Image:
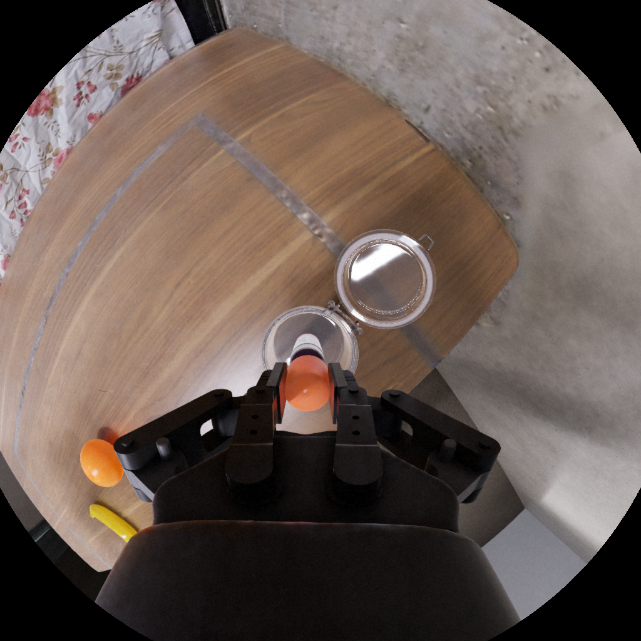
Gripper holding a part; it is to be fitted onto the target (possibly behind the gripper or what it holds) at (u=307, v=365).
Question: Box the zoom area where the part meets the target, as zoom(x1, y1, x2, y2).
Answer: zoom(270, 310, 370, 410)
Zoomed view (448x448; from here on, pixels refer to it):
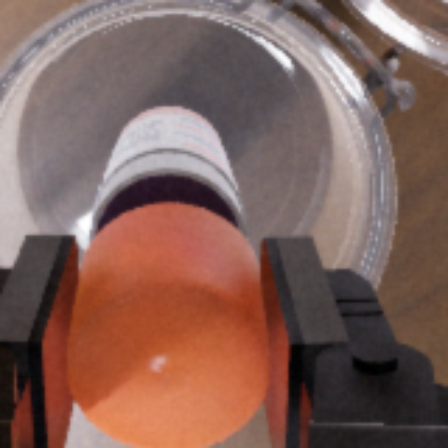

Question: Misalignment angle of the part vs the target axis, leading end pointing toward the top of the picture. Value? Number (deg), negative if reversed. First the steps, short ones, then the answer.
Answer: Leading end at (170, 286)
20 mm back along its center line: (168, 354)
If it were straight, that would be at (170, 324)
The difference has a component of 31.5 px toward the bottom of the picture
At about 7.2 px/mm, that's 31.5 / 7.2 = 4.4 mm
Its back end leans asin(4.4 / 20) = 13° that way, so its leading end points toward the top of the picture
Final answer: +13

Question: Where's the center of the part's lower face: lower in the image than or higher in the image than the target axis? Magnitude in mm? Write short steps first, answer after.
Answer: Leading end at (170, 286), target at (167, 247)
Gap along the axis ≈ 9.1 mm
Pushed straight on, it lands at (170, 271)
Its miss has a component of 24.3 px toward the bottom of the picture
Scale that way ≈ 6.22 px/mm
Offset = 24.3 / 6.22 = 3.9 mm
Final answer: lower, 3.9 mm

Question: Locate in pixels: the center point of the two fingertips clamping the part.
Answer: (169, 319)

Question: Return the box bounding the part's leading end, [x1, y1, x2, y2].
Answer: [79, 202, 261, 364]

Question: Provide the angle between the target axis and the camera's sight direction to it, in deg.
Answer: 13°

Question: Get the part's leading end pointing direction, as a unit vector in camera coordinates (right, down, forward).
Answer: [-0.04, -0.26, 0.97]

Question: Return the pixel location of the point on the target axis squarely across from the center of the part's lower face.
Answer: (167, 260)
